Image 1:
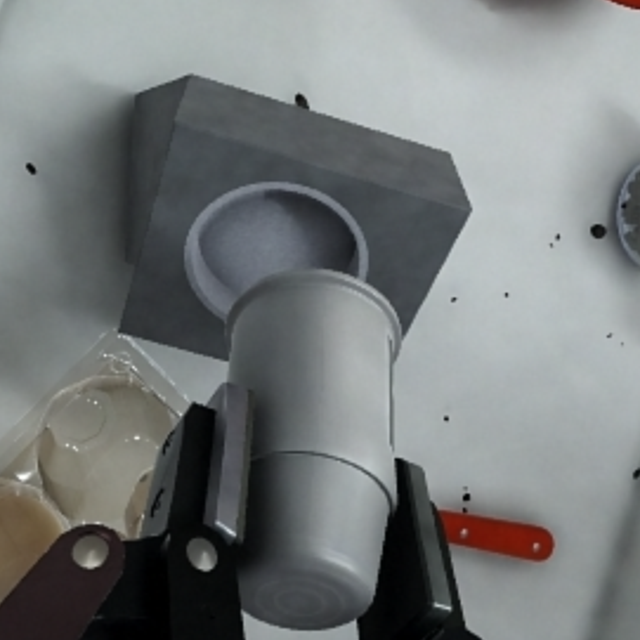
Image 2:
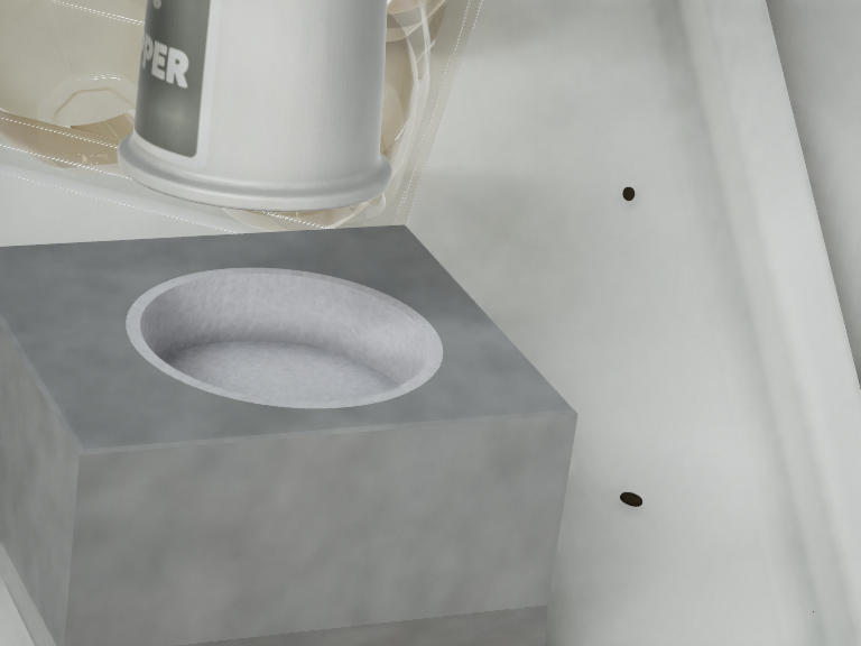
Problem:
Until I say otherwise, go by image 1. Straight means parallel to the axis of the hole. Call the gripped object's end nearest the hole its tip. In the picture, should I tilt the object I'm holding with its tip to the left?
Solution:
Yes
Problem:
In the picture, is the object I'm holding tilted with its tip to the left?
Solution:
No
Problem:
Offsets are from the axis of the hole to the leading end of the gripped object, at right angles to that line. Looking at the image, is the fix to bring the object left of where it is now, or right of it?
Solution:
The fix is to bring it left.
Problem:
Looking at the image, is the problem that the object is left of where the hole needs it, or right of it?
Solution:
It's right of it.
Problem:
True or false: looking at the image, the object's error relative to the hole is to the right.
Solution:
True
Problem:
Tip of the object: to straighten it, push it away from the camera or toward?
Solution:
Away
